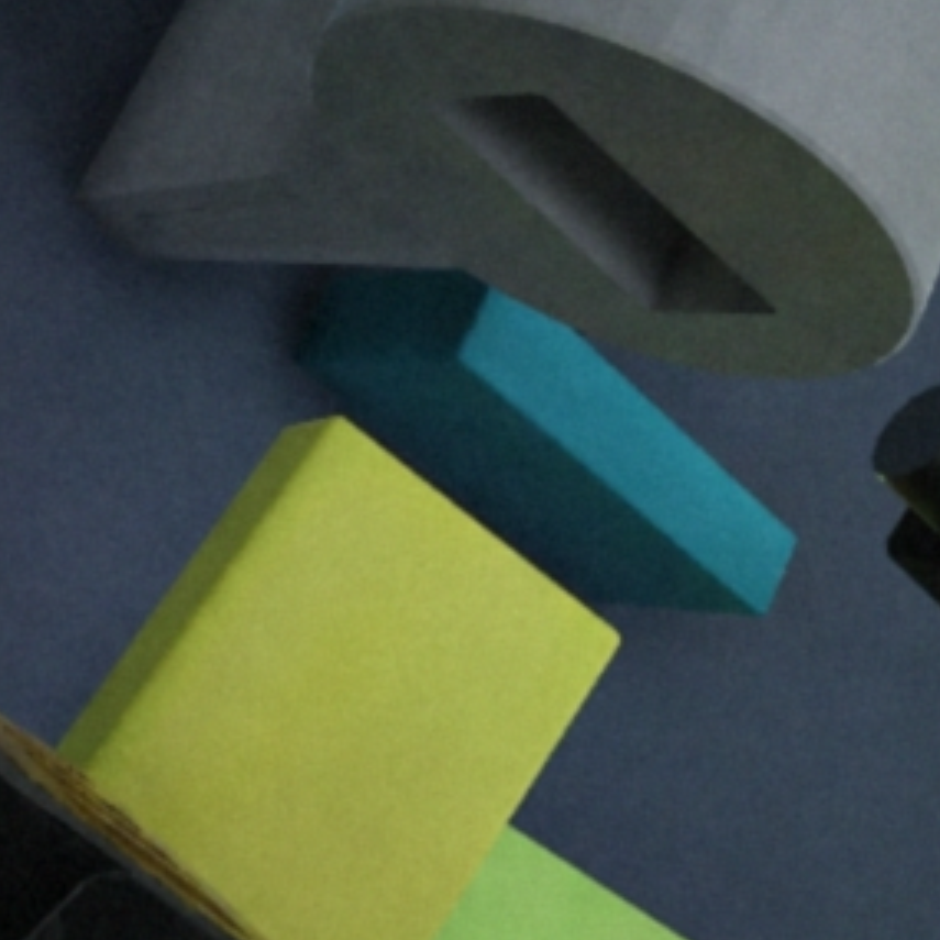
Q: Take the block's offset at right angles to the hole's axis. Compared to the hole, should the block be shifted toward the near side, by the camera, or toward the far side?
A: Toward the far side, 2 mm.

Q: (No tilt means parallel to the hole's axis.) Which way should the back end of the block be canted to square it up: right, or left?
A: It should be canted right.
